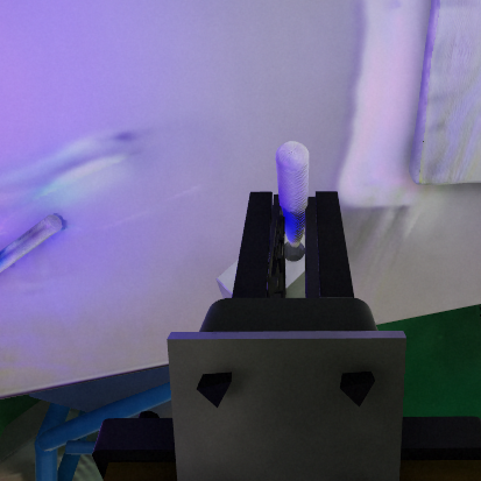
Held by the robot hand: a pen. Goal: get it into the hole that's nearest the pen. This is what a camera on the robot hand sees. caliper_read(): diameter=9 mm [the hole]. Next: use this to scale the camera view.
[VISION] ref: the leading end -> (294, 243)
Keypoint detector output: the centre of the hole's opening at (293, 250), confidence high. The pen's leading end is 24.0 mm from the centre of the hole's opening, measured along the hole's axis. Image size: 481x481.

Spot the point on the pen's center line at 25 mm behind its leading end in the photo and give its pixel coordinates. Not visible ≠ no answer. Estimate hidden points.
(294, 215)
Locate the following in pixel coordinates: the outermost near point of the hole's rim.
(293, 261)
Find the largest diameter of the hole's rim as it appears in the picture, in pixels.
23
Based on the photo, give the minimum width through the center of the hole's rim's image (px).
21
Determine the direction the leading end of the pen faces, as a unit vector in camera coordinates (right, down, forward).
[0.00, 0.34, 0.94]
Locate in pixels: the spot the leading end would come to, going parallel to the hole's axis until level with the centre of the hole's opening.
(294, 268)
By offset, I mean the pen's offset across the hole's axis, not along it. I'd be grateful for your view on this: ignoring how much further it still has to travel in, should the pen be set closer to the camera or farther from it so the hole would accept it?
farther
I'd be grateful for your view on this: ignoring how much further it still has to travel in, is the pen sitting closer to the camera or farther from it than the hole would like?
closer
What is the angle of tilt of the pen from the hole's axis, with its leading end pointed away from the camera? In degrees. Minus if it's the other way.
3.1
